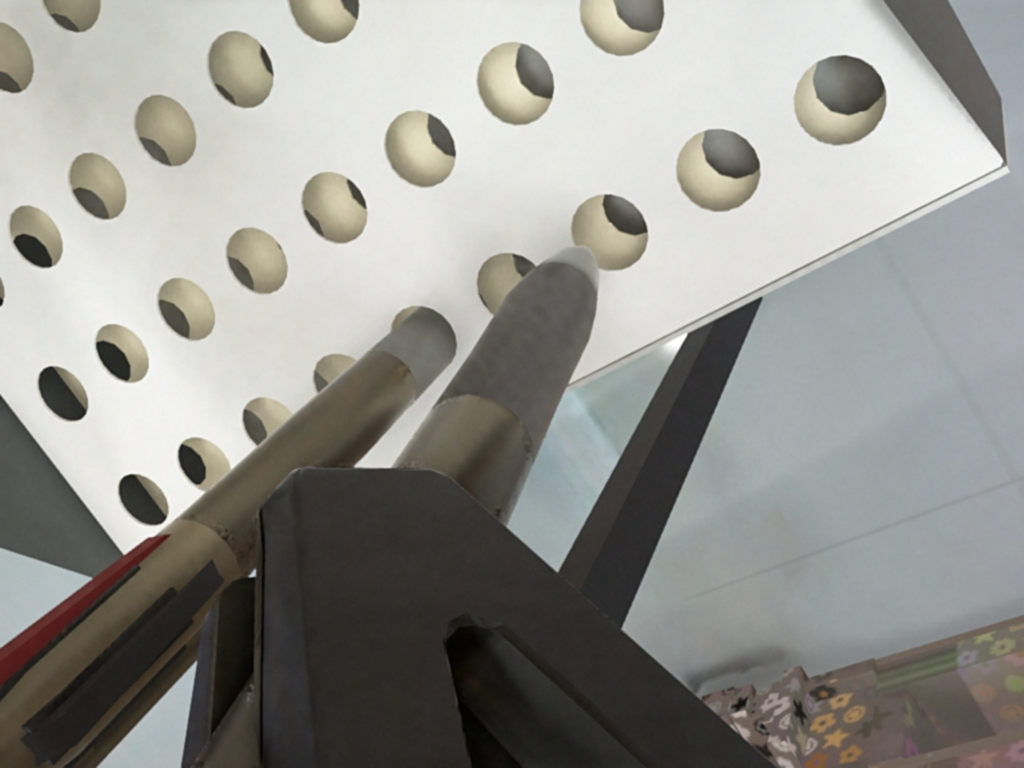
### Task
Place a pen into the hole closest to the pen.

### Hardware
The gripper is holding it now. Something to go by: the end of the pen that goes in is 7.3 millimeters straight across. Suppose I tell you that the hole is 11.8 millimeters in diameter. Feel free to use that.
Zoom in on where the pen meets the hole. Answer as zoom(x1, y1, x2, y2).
zoom(380, 30, 710, 360)
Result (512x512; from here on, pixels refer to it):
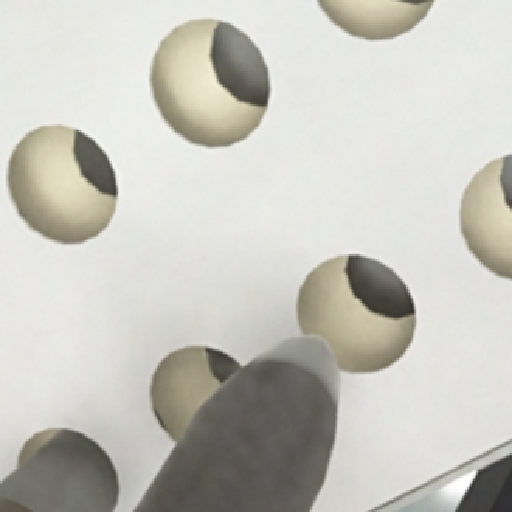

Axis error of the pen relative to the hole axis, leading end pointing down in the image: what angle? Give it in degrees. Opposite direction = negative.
-1.7

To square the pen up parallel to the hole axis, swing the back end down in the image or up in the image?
up

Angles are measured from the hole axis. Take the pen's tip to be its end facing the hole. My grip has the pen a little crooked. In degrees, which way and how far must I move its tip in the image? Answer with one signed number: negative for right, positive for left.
-5.1°

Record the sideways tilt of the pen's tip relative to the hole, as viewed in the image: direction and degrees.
Left, 5.1°

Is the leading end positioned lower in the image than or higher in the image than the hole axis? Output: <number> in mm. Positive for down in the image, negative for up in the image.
-5

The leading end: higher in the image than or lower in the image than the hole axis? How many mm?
higher, 5 mm
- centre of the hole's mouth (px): (355, 315)
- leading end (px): (314, 347)
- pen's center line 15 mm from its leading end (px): (276, 418)
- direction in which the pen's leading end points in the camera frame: [0.25, -0.45, 0.86]
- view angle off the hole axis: 23.6°
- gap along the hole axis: 22 mm
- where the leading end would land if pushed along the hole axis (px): (382, 270)
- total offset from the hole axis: 5 mm
